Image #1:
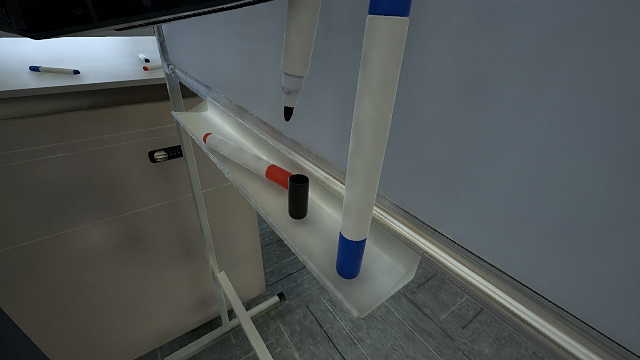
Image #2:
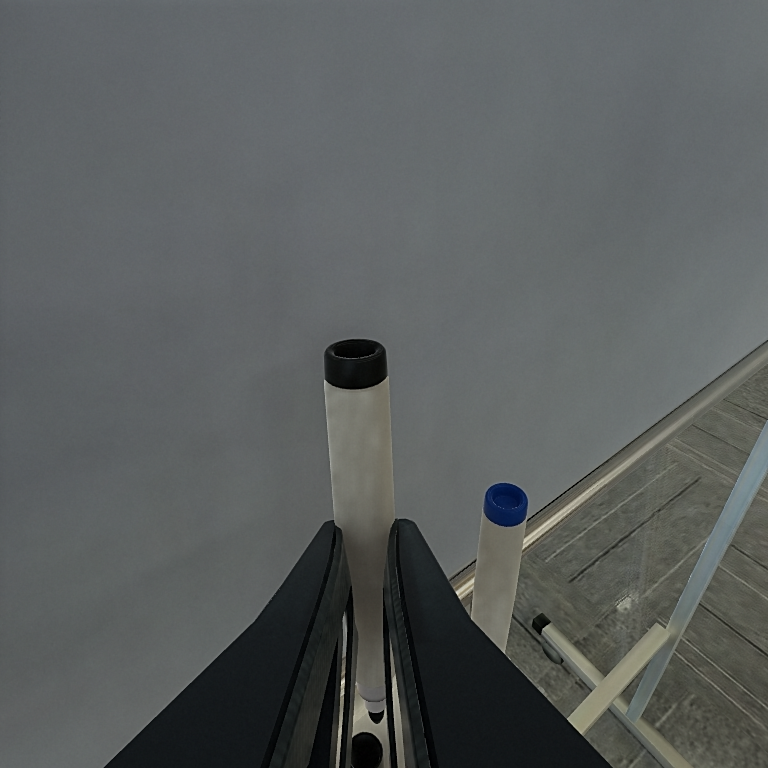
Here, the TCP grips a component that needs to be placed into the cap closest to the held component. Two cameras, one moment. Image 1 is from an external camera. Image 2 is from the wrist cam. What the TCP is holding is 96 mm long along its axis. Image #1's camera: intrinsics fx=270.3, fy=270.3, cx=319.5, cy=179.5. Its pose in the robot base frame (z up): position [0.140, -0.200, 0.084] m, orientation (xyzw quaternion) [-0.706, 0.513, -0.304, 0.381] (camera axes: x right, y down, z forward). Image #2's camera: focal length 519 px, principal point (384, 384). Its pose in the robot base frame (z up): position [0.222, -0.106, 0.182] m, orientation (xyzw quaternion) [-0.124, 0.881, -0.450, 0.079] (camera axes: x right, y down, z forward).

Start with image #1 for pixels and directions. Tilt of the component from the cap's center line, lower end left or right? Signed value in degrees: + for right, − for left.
-10
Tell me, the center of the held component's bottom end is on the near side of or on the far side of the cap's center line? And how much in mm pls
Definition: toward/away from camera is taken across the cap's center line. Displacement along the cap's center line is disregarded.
near side, 4.4 mm
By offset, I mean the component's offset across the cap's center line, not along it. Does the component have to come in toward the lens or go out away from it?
out
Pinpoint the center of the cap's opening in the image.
(298, 179)
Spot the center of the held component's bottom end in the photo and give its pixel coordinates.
(286, 121)
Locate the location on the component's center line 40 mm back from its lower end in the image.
(303, 13)
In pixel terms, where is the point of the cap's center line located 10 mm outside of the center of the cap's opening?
(298, 161)
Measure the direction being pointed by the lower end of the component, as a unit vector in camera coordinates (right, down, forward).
[-0.20, 0.84, 0.51]
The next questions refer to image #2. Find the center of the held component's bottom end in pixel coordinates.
(376, 721)
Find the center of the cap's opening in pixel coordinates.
(364, 752)
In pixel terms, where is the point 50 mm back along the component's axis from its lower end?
(367, 565)
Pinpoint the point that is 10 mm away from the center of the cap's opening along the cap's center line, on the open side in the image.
(362, 737)
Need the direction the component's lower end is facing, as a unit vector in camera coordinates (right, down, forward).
[0.03, 0.90, 0.44]
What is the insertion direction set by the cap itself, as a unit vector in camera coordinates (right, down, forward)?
[0.03, 0.81, 0.58]
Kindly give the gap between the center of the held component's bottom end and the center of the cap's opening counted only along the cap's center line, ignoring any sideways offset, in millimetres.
31.6 mm
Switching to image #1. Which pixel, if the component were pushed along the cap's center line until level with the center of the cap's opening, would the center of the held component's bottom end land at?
(288, 184)
